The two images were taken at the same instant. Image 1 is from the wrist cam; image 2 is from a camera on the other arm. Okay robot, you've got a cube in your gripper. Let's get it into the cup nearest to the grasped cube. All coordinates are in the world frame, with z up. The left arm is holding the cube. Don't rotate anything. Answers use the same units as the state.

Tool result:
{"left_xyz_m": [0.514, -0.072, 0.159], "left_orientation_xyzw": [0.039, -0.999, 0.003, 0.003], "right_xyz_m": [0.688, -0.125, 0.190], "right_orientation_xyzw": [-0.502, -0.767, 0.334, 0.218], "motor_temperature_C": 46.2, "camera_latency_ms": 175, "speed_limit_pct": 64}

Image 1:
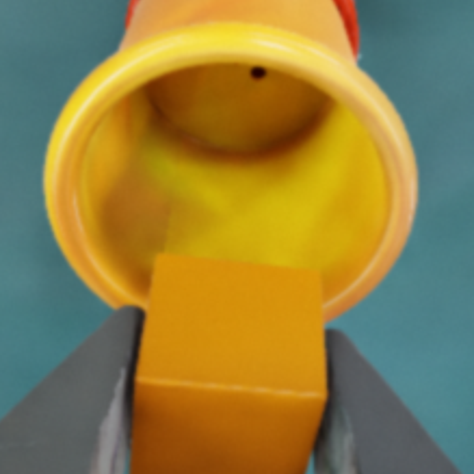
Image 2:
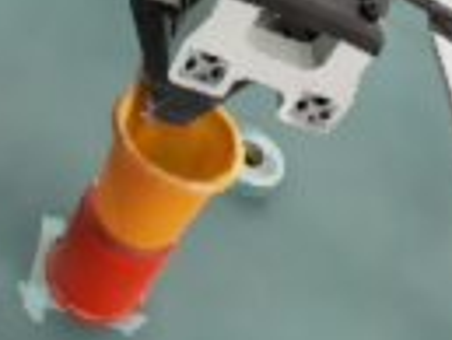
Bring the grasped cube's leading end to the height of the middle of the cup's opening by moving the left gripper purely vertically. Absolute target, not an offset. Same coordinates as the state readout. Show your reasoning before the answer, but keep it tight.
Now at [0.514, -0.072, 0.159]
Move by [0.000, 0.000, -0.011]
x: 0.514 + 0.000 = 0.514
y: -0.072 + 0.000 = -0.072
z: 0.159 - 0.011 = 0.148
So: [0.514, -0.072, 0.148]

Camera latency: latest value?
175 ms

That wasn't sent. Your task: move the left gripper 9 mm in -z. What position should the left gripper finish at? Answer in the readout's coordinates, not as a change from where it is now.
[0.514, -0.072, 0.150]
